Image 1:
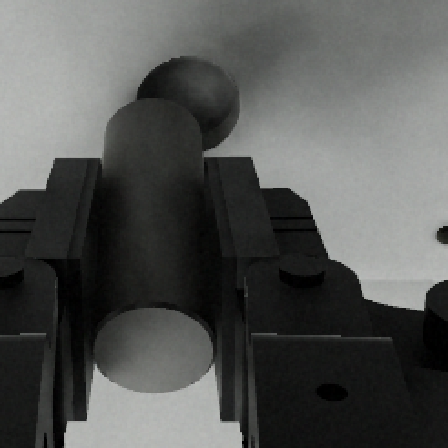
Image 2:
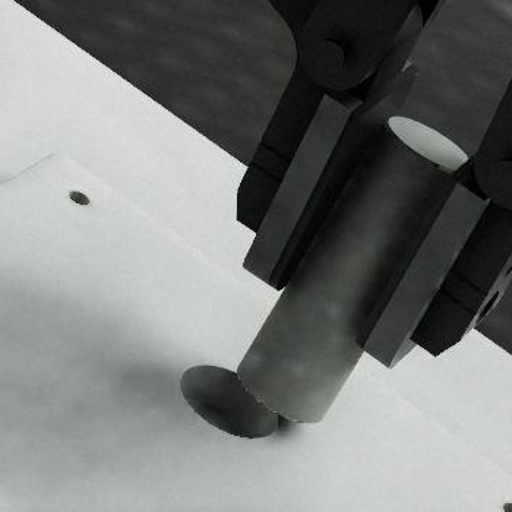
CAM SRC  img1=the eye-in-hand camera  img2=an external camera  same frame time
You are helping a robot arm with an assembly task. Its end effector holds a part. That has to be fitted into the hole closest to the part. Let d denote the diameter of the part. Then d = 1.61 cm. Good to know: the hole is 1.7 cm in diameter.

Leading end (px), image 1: (152, 138)
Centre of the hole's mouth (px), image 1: (187, 106)
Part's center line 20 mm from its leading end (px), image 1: (152, 211)
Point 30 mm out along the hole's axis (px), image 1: (190, 185)
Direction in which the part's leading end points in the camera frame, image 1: [0.04, -0.55, 0.83]
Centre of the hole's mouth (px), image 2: (229, 400)
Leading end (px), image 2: (279, 395)
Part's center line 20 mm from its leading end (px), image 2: (339, 294)
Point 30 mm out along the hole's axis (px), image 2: (309, 259)
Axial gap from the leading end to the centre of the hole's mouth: 3.8 mm
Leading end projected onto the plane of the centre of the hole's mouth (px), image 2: (269, 412)
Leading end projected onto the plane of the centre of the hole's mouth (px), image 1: (153, 129)
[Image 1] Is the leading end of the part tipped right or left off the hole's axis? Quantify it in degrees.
1° left
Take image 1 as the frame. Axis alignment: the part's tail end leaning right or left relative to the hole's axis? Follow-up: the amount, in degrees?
1° right
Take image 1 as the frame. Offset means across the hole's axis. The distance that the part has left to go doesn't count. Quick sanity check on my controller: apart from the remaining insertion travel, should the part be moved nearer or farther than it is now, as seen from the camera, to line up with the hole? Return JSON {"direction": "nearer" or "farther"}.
{"direction": "nearer"}
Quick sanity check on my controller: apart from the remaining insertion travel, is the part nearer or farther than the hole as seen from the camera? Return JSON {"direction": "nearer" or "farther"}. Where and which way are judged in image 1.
{"direction": "farther"}
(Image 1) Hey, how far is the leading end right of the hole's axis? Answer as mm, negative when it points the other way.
-5.7
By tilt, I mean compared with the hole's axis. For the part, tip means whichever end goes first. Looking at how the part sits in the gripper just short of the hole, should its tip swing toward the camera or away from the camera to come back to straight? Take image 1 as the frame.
Its tip should swing 10° away from the camera.
